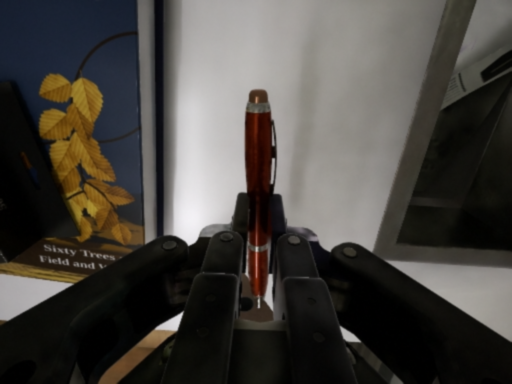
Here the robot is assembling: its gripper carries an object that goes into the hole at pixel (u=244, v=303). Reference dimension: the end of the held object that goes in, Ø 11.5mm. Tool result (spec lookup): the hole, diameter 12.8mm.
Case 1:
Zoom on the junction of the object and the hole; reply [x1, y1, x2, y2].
[190, 260, 300, 370]
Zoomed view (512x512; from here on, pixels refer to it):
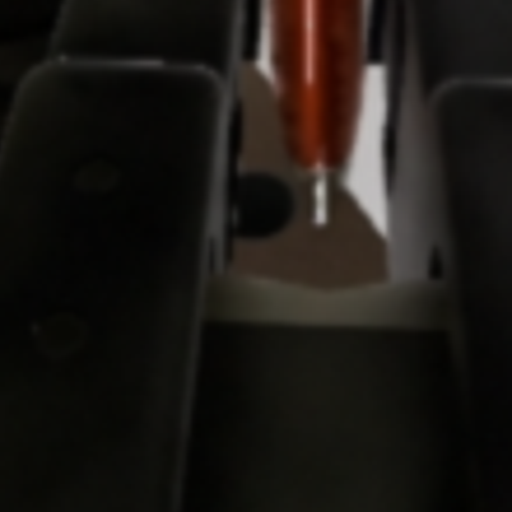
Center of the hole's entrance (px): [253, 204]
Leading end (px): [319, 214]
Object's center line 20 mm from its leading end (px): [318, 117]
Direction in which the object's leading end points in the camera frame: [0.01, 0.87, 0.49]
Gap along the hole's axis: 8.9 mm
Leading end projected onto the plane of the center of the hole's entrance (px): [319, 259]
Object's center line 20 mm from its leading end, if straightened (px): [320, 106]
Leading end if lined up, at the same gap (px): [253, 160]
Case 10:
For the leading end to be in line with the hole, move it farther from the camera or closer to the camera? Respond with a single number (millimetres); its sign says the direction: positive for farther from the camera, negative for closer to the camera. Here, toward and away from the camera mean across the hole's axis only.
+10.2
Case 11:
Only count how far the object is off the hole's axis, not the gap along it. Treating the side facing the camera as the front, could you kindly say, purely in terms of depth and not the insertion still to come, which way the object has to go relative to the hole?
Toward the back
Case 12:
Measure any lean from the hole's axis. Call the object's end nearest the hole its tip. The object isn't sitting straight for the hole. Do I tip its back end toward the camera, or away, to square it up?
Away
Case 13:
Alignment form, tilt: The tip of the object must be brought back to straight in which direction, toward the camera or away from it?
The tip must be brought back 5.9° toward the camera.
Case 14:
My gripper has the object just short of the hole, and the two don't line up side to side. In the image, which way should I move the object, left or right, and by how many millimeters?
Left, 9.7 mm
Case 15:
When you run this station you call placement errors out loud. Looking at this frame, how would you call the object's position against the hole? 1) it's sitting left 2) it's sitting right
2
